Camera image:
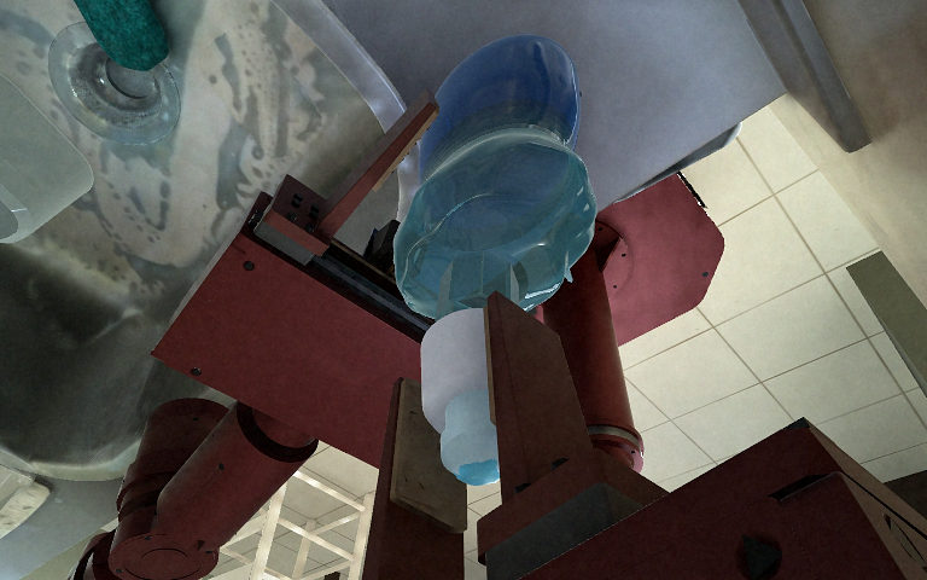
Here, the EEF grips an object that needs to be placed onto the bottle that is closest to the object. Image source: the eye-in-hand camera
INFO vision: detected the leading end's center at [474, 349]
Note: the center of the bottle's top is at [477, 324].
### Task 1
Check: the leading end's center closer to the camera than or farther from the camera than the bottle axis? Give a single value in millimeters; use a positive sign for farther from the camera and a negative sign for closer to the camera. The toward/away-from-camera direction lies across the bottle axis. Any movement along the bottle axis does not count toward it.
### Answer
-1.6
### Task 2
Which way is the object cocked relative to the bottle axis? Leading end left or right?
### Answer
Left
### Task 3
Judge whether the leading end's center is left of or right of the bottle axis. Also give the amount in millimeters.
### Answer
0.4 mm left
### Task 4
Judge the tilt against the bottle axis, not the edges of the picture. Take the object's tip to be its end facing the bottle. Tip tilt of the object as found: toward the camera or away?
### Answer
As found, the tip is tilted 2° away from the camera.
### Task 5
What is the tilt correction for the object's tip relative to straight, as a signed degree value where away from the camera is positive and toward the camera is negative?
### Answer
-2°
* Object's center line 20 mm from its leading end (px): [480, 403]
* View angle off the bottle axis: 44°
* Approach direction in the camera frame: [0.06, -0.65, 0.76]
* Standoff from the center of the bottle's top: 11.8 mm
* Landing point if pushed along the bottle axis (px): [476, 320]
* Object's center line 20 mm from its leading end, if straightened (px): [471, 404]
